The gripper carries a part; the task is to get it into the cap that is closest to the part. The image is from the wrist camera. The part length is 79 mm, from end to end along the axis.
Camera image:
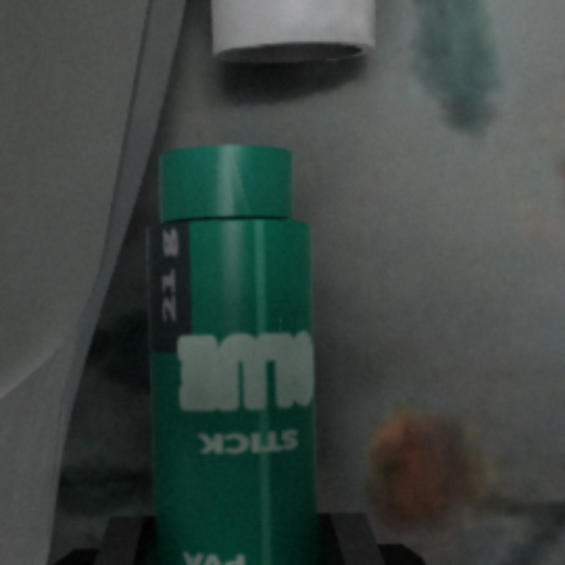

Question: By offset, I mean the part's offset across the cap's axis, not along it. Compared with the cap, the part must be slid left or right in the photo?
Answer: Right
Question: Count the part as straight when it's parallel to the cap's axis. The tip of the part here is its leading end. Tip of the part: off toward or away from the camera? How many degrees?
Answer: Away, 6.7°
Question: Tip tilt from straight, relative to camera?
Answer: 6.7° away from the camera.
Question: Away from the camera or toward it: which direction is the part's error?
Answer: Toward the camera.
